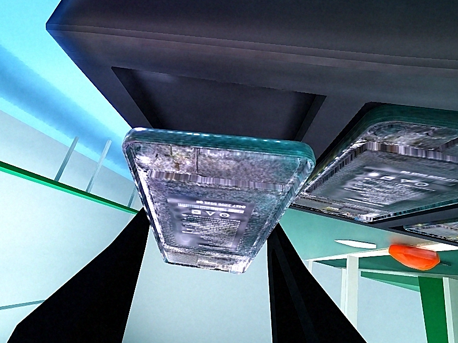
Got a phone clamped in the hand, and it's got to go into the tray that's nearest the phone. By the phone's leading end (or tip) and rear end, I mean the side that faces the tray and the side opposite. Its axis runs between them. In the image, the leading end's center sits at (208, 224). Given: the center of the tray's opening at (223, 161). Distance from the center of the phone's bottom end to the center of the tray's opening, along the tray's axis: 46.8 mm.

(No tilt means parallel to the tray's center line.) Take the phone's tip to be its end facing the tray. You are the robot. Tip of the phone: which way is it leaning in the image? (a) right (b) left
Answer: b
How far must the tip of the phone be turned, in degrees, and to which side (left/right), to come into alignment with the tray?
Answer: 7.4 degrees, right
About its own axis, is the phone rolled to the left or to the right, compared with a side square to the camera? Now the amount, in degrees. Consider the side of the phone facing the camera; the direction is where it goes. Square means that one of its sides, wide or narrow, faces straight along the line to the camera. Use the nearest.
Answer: 0.2° right
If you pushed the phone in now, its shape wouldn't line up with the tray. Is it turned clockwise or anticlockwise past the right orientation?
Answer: It's turned clockwise past it.
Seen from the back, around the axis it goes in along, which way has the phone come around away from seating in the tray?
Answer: Clockwise
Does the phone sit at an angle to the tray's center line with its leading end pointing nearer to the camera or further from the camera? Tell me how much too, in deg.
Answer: 20.3° further
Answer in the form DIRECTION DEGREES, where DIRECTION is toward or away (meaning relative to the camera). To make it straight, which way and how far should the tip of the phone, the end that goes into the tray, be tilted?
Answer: toward 20.3
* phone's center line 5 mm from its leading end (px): (207, 231)
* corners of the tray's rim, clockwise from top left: (110, 66), (332, 85), (267, 199), (191, 183)
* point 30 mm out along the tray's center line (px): (213, 200)
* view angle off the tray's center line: 69.9°
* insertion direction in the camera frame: [0.26, -0.91, 0.32]
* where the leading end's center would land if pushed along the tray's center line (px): (223, 160)
